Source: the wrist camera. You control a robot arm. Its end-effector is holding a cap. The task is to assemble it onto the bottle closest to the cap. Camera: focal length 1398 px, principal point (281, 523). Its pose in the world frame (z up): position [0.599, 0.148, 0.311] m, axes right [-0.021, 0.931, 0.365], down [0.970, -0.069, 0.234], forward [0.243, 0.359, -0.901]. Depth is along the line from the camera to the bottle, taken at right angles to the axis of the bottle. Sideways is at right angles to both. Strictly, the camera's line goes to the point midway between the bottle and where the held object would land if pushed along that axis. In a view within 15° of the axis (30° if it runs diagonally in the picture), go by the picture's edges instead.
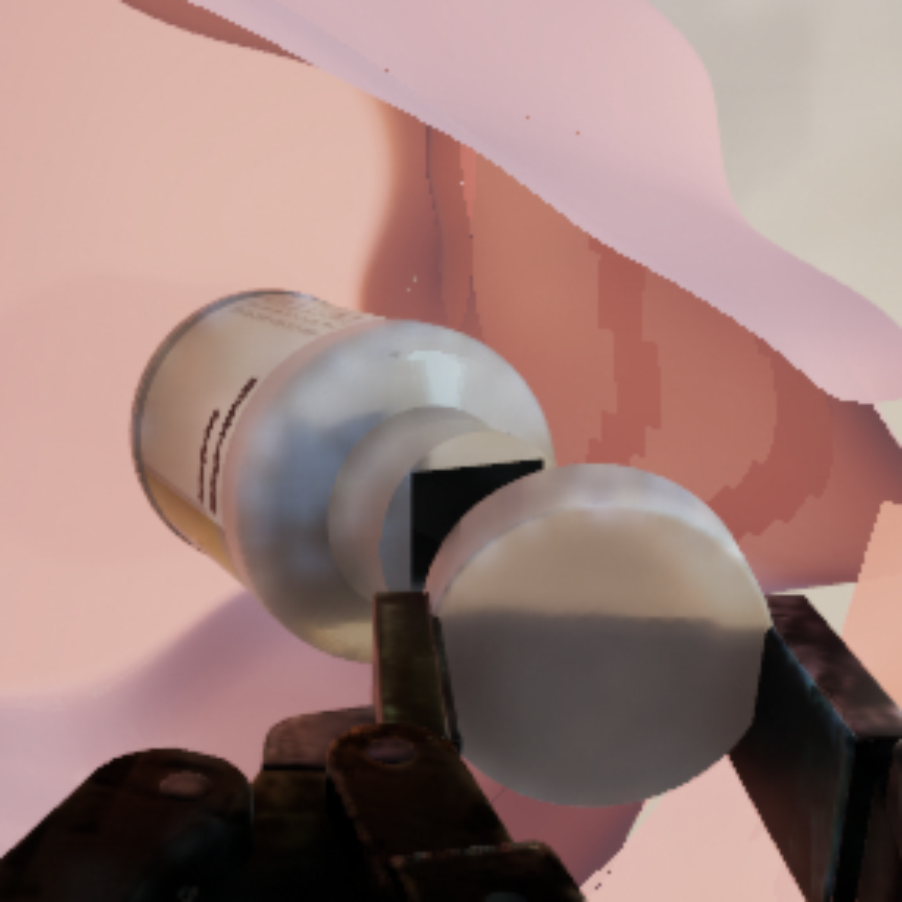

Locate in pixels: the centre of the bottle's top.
(478, 537)

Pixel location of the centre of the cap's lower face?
(583, 614)

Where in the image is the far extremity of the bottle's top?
(557, 577)

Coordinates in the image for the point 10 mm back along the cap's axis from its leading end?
(594, 654)

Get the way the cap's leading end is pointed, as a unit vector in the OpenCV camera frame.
[0.08, -0.39, 0.92]

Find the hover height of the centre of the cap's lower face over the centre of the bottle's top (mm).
32.6 mm

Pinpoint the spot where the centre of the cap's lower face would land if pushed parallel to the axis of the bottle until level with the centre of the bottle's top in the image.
(455, 547)

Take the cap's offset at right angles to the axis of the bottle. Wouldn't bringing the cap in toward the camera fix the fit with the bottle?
No

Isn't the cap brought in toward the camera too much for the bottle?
Yes

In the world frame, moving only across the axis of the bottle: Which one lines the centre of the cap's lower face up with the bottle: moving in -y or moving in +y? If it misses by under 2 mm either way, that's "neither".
+y

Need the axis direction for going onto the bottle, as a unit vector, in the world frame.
[0.00, 0.00, -1.00]

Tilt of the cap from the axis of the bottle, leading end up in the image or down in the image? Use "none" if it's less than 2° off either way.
up

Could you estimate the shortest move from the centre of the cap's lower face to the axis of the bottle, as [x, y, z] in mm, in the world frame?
[-1.2, 3.7, 0.0]

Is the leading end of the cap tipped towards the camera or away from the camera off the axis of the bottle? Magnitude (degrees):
away, 19°

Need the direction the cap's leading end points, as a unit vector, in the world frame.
[-0.16, 0.43, -0.89]
